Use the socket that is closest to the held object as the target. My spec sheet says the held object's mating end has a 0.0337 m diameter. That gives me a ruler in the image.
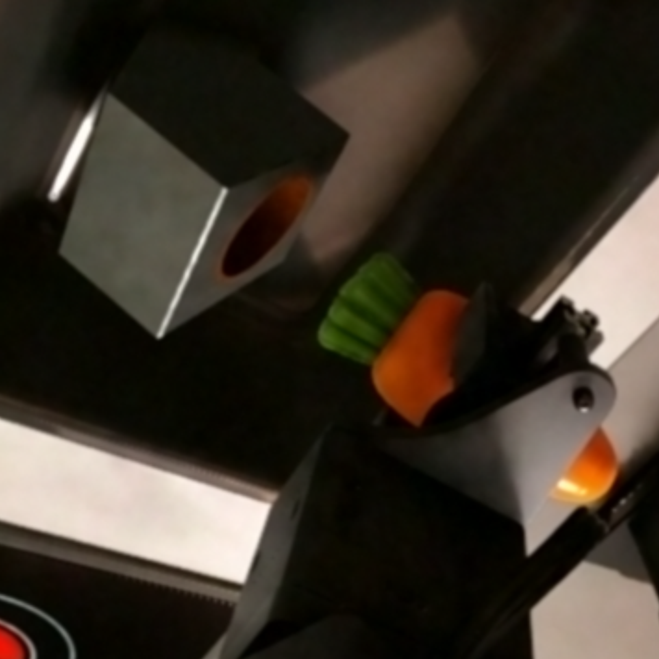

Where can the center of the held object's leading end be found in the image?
(341, 287)
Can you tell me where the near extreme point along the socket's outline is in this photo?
(250, 214)
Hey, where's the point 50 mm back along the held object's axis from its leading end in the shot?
(485, 393)
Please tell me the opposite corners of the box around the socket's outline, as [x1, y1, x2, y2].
[221, 177, 308, 276]
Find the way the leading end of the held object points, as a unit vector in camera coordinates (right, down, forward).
[-0.81, -0.59, 0.05]
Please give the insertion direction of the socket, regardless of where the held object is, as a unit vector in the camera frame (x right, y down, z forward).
[-0.77, -0.62, 0.11]
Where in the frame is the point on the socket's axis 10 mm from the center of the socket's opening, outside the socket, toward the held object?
(292, 249)
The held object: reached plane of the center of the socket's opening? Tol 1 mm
no
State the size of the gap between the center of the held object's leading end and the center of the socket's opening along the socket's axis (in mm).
29.2 mm
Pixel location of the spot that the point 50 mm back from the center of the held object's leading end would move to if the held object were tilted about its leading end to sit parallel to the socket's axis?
(480, 402)
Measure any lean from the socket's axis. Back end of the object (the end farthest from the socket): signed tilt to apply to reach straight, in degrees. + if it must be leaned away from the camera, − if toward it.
-4°
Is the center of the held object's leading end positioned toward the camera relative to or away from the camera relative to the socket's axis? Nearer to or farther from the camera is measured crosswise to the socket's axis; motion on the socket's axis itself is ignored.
toward
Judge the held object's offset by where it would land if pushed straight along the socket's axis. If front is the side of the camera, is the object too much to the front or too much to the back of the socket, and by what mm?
Too much to the front, 4.7 mm.
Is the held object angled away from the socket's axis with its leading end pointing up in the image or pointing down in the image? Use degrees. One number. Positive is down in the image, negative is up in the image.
+3
